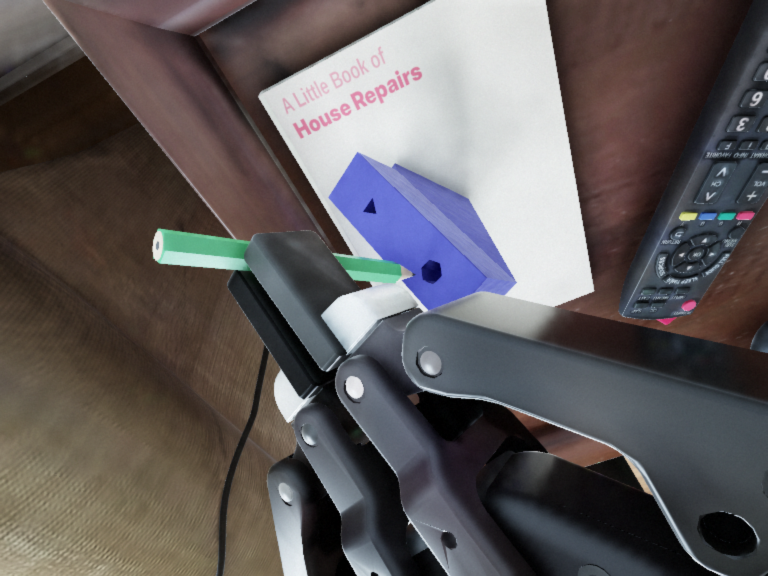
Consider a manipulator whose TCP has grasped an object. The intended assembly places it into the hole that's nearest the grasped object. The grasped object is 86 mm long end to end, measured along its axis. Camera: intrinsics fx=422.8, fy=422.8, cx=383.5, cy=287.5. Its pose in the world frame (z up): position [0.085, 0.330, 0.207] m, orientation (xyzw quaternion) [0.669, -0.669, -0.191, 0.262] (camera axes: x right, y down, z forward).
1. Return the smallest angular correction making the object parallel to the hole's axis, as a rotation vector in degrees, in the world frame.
[7, -1, -5]
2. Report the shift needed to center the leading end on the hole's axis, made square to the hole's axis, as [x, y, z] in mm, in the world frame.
[3.0, -4.5, 2.5]
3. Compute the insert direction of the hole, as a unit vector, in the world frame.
[-0.50, -0.66, -0.56]
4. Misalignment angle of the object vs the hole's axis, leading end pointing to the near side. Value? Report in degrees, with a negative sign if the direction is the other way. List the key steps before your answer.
Leading end at (415, 274)
50 mm back along its center line: (298, 261)
If it were straight, that would be at (316, 262)
The difference has a component of 18.8 px to the far side
At about 2.57 px/mm, that's 18.8 / 2.57 = 7.3 mm
Its back end leans asin(7.3 / 50) = 8° that way, so its leading end points to the near side
Answer: 8
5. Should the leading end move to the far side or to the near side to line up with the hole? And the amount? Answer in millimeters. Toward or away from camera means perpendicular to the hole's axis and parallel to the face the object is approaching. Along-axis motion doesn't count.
5.7 mm to the near side
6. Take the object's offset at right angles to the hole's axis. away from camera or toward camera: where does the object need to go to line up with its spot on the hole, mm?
toward camera, 5.7 mm
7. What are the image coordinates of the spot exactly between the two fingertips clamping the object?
(271, 255)
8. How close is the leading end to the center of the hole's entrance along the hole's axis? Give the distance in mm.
1.4 mm
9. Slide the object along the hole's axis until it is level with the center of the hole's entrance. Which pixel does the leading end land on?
(417, 275)
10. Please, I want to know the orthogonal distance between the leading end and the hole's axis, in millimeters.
6.0
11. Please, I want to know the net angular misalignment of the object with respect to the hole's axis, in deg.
8
